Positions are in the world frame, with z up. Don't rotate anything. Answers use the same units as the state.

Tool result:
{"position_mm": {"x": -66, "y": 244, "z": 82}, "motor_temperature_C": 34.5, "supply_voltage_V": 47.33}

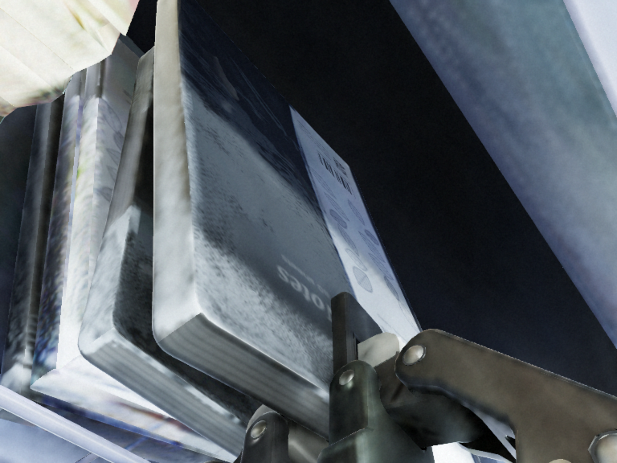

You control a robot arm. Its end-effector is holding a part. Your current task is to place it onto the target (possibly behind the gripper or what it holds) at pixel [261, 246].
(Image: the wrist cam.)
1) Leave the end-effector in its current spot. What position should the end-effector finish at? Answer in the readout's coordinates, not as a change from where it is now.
{"x": -66, "y": 244, "z": 82}
